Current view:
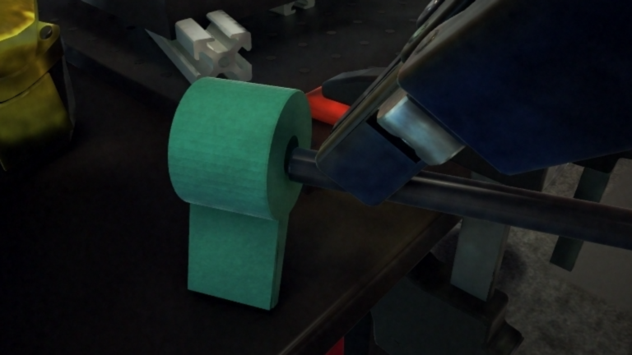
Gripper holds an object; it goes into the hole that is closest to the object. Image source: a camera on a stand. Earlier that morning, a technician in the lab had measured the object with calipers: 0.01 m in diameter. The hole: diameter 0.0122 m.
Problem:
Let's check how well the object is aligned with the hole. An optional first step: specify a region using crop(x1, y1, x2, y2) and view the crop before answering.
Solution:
crop(230, 120, 330, 220)
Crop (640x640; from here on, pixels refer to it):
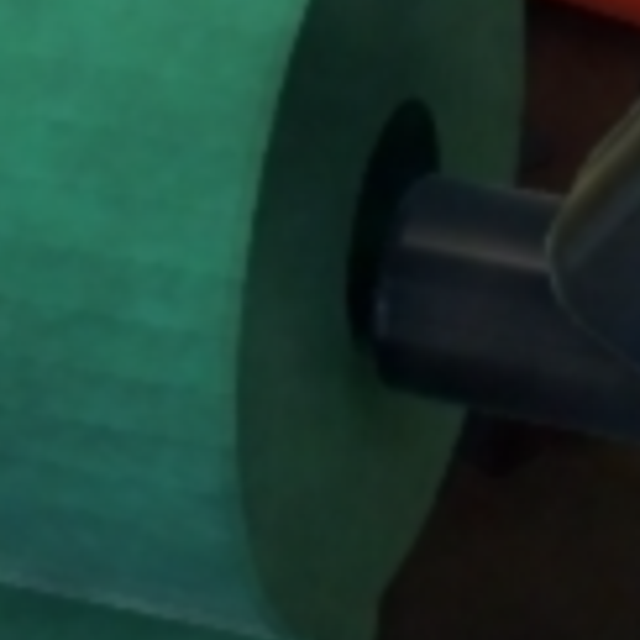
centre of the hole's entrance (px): (394, 231)
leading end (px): (405, 281)
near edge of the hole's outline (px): (352, 223)
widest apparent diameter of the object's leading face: 224 px
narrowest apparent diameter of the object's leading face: 62 px
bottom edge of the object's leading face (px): (384, 391)
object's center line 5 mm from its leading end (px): (512, 302)
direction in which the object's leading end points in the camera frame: [-0.95, -0.19, 0.23]
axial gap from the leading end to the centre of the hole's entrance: 1.3 mm
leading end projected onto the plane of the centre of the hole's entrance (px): (377, 276)

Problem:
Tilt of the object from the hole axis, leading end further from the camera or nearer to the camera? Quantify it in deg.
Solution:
nearer, 1°

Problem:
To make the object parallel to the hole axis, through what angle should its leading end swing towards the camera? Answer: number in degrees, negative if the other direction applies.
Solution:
-1
